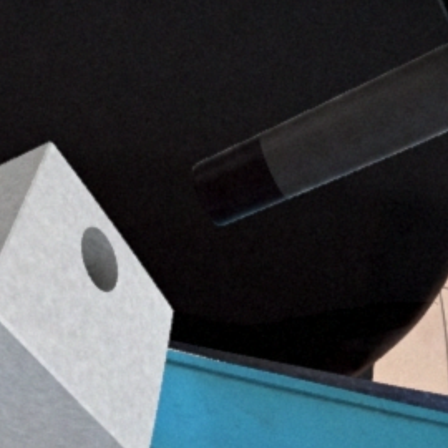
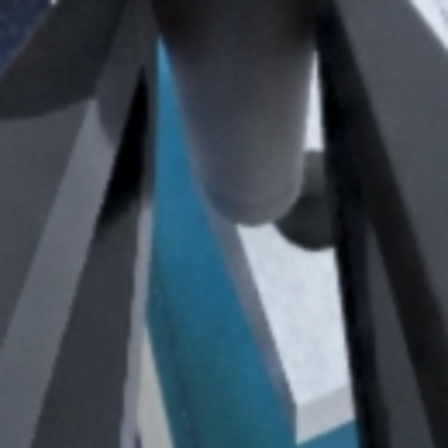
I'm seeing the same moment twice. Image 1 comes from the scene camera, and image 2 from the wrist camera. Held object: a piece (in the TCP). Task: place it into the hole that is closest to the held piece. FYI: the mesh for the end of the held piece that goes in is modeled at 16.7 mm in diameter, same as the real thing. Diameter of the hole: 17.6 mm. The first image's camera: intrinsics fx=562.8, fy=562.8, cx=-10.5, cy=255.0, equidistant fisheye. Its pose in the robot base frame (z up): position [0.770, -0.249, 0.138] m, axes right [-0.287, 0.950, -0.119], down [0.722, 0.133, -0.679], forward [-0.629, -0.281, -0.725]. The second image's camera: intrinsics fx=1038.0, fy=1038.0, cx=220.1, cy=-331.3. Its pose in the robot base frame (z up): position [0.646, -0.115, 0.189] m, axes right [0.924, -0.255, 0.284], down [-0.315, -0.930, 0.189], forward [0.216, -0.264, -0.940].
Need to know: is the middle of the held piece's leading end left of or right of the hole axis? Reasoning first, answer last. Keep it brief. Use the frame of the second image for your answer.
Leading end at (251, 171), hole at (313, 198)
Gap along the axis ≈ 29.9 mm
Pushed straight in, it lands at (257, 222)
Its miss has a component of 57.2 px left
Scale that way ≈ 5.39 px/mm
Offset = 57.2 / 5.39 = 10.6 mm
So: Left

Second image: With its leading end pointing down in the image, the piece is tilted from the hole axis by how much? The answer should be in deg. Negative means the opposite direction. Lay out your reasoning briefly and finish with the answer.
Leading end at (251, 171)
50 mm back along its center line: (243, 80)
If it were straight, that would be at (238, 48)
The difference has a component of 31.2 px down in the image
At about 7.86 px/mm, that's 31.2 / 7.86 = 4.0 mm
Its tail end leans asin(4.0 / 50) = 5° that way, so its leading end points up in the image
So: -5

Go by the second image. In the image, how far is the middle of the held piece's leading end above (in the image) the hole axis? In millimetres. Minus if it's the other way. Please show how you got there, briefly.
Leading end at (251, 171), hole at (313, 198)
Gap along the axis ≈ 29.9 mm
Pushed straight in, it lands at (257, 222)
Its miss has a component of 23.0 px down in the image
Scale that way ≈ 5.87 px/mm
Offset = 23.0 / 5.87 = 3.9 mm
So: -3.9
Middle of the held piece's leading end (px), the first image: (207, 195)
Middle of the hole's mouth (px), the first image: (100, 259)
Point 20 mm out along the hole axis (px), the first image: (168, 237)
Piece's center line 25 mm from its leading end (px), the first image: (296, 156)
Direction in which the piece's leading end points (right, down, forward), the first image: [-0.68, 0.32, 0.66]
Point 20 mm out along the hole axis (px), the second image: (314, 164)
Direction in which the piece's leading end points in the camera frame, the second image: [0.04, 0.61, 0.79]
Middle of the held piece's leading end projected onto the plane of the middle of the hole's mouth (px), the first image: (107, 229)
